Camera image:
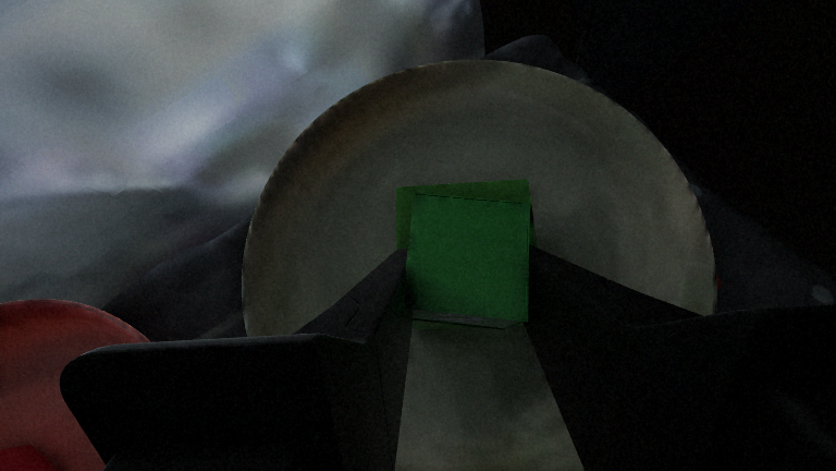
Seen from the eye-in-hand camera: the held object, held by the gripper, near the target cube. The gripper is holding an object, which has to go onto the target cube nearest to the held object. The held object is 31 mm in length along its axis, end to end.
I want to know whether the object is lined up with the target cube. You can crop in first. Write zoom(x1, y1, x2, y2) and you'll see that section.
zoom(290, 61, 700, 471)
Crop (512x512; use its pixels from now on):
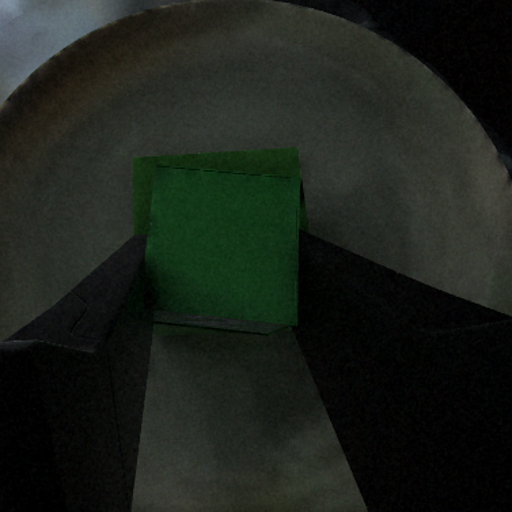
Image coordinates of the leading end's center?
(211, 270)
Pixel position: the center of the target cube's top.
(219, 230)
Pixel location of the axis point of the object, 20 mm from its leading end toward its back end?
(218, 252)
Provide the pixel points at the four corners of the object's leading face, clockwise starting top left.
(160, 210), (272, 220), (268, 336), (147, 322)
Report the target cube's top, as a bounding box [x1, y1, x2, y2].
[132, 145, 321, 322]
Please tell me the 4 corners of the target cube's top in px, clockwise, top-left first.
(132, 156), (298, 145), (321, 316), (133, 322)
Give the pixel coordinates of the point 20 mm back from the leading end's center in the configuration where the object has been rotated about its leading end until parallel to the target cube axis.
(212, 251)
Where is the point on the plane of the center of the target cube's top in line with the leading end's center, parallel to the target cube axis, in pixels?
(211, 273)
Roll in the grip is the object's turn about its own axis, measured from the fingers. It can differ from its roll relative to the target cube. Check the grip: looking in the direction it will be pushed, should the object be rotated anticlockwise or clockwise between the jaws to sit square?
It should be rotated anticlockwise between the jaws.
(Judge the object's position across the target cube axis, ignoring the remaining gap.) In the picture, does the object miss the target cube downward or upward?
It misses downward in the picture.
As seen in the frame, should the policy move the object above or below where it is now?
Above
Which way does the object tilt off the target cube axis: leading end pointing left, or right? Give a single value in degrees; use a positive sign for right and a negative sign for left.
-4.0
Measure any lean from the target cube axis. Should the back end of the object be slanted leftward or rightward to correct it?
It should be slanted leftward.
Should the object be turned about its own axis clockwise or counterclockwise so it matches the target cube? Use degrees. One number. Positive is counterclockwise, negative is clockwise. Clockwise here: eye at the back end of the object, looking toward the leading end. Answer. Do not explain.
7.5
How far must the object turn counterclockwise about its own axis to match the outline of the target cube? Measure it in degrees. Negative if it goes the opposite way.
7.5
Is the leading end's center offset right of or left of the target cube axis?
Left
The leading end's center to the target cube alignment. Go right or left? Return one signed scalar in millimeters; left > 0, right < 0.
-3
